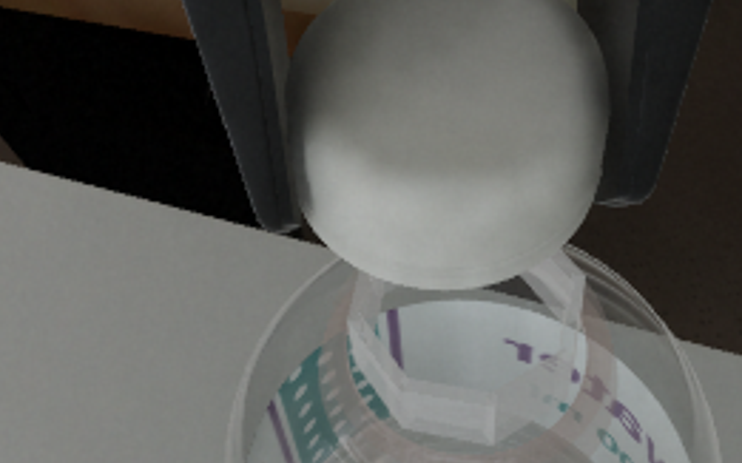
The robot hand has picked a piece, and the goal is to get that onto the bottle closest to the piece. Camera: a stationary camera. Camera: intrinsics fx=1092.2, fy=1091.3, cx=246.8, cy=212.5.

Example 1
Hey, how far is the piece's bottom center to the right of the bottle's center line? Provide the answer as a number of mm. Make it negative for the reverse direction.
-2
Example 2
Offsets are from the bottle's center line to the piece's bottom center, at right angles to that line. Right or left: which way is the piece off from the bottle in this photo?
It's off to the left.
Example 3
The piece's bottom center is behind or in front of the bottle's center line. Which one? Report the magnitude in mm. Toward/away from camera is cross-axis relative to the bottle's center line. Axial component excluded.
behind, 9 mm
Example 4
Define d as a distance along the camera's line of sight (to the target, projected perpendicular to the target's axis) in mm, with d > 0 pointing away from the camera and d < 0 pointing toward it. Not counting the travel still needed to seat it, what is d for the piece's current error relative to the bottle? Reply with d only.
9
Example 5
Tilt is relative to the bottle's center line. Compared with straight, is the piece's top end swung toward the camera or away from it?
The top end is swung toward the camera.
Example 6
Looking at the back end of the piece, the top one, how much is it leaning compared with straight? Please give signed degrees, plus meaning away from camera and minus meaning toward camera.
-2.4°
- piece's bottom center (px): (441, 154)
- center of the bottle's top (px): (464, 297)
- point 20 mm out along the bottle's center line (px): (466, 179)
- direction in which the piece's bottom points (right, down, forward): [0.14, 0.52, 0.84]
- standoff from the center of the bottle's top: 12 mm
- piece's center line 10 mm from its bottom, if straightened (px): (440, 85)
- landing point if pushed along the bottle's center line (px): (443, 223)
